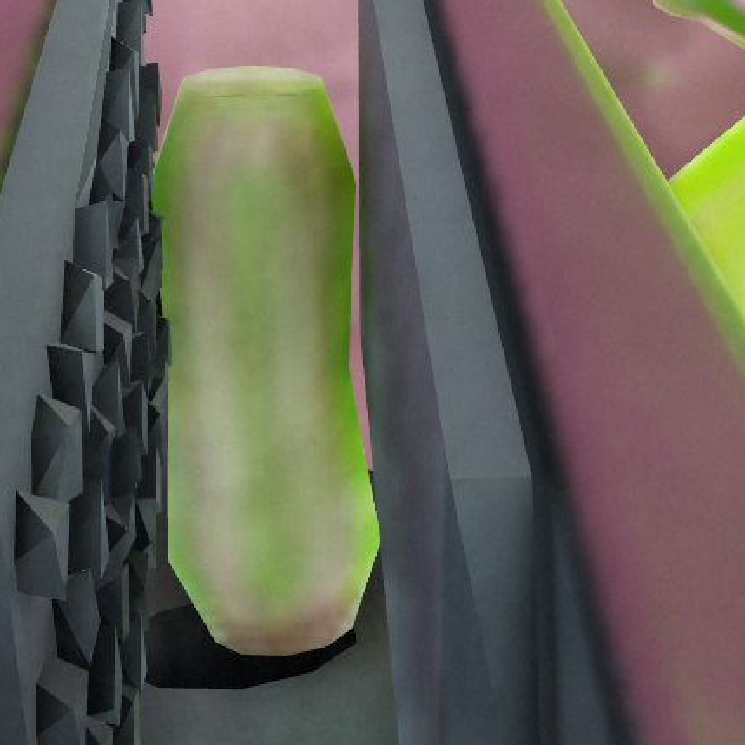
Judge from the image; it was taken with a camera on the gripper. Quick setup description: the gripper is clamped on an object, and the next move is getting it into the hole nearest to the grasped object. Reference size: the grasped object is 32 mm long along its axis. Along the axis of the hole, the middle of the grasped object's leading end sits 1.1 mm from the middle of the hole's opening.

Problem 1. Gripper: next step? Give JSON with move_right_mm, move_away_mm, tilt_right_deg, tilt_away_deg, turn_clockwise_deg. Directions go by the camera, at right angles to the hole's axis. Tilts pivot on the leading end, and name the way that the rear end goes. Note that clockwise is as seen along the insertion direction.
{"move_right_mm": -2.8, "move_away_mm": 0.6, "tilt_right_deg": -1, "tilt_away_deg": -6, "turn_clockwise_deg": 0}
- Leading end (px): (283, 625)
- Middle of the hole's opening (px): (234, 640)
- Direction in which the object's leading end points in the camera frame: [0.09, 0.91, 0.42]
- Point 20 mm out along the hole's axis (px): (191, 340)
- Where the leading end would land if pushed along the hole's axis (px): (285, 640)
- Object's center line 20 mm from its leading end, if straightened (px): (245, 320)
